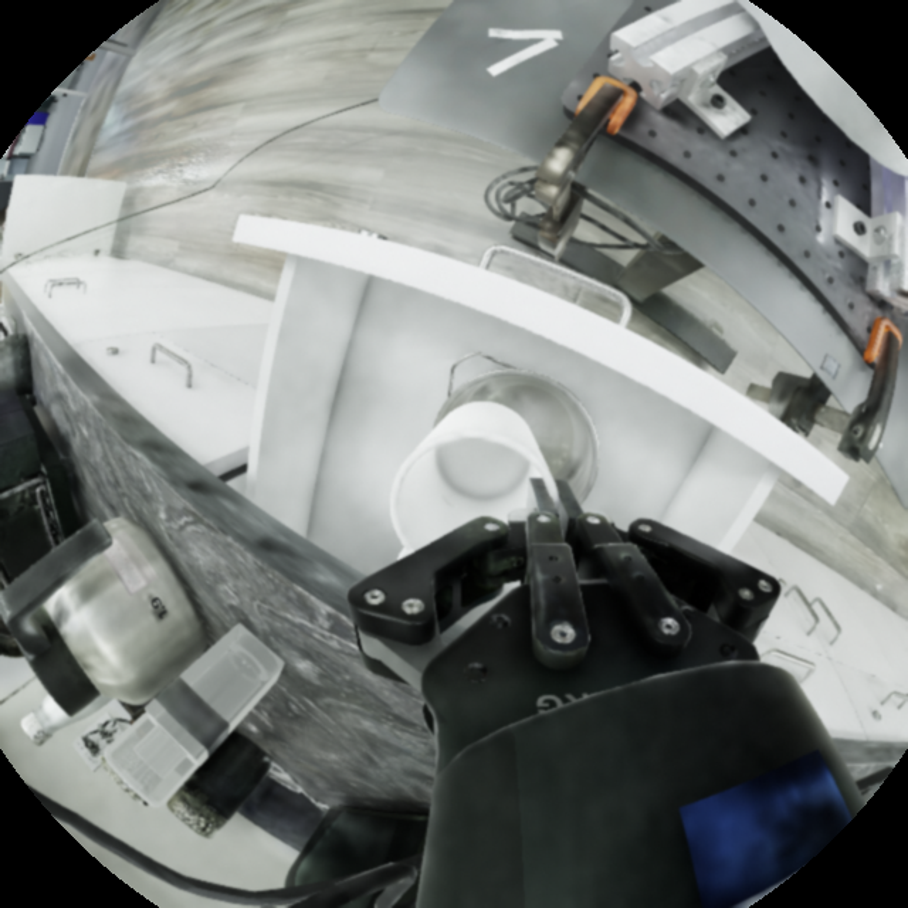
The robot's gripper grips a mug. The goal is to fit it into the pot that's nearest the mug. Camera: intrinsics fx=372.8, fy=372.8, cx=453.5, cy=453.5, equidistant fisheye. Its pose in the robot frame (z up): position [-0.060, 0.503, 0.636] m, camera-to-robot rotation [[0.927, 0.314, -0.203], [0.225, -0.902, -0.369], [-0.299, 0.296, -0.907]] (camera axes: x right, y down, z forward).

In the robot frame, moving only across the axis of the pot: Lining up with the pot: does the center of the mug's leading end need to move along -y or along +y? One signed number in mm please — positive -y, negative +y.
7
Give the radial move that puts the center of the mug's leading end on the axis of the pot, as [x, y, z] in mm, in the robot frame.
[16.3, -6.8, 0.0]
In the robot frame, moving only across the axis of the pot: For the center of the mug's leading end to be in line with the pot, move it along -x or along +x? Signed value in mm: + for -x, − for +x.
-16
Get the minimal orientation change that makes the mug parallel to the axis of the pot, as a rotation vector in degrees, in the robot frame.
[2, -10, 0]
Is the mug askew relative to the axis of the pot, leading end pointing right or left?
Left
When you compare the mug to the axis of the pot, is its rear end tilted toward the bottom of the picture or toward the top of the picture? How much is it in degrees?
Down, 0.5°
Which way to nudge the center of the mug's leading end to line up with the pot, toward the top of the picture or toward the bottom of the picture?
Down
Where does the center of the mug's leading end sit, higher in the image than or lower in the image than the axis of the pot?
Higher
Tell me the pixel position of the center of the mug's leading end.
[483, 452]
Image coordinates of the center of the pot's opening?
[512, 456]
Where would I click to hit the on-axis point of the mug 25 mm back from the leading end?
[481, 466]
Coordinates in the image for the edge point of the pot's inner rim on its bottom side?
[507, 528]
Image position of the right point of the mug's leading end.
[535, 454]
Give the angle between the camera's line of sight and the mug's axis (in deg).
18.4°
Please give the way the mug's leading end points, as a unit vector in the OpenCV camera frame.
[0.12, -0.32, 0.94]
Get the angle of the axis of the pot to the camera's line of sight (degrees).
19.9°
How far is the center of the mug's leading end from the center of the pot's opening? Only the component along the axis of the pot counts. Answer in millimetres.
Unclear from this far: roughly 21 to 47 mm. A closer look would settle it.
